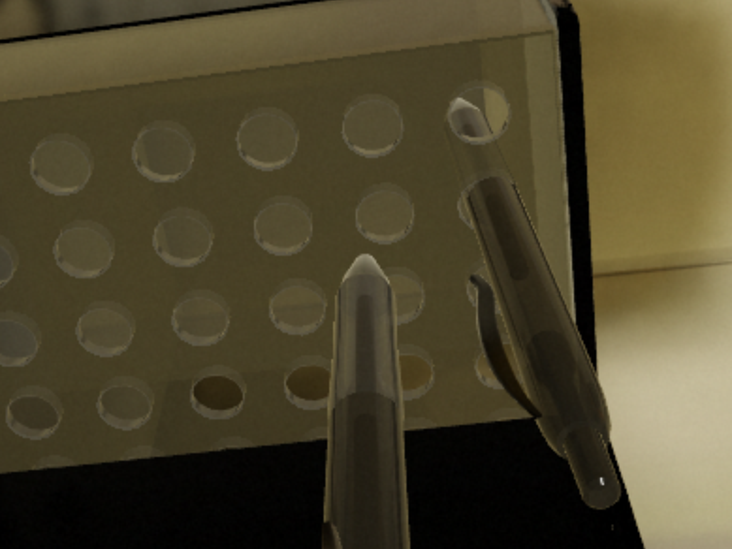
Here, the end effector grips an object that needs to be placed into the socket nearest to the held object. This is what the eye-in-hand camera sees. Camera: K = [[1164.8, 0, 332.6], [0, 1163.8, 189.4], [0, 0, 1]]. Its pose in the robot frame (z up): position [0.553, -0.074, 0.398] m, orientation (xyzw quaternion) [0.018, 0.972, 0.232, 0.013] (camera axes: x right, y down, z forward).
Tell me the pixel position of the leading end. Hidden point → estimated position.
[365, 261]
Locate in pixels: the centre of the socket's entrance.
[384, 217]
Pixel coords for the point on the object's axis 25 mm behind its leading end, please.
[365, 324]
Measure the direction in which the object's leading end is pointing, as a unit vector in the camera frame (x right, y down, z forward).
[0.02, -0.36, 0.93]
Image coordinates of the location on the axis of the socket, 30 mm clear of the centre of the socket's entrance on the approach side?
[388, 298]
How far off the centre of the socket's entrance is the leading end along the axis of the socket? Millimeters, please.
15.9 mm
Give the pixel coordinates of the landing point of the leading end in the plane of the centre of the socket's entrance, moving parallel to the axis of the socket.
[364, 220]
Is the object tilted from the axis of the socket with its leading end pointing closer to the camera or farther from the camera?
farther
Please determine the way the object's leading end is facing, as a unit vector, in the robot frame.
[0.00, 0.10, -1.00]
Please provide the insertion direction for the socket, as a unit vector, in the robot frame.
[0.00, 0.00, -1.00]
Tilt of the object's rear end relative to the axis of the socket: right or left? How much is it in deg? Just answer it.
0°
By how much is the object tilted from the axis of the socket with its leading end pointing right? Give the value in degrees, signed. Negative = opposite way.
0
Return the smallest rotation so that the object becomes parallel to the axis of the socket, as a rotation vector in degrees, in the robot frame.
[-6, 0, 0]
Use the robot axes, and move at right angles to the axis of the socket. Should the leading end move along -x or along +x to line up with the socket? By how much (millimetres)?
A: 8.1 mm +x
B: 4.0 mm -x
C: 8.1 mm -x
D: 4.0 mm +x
B
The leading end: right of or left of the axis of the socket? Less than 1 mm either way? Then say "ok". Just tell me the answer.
left
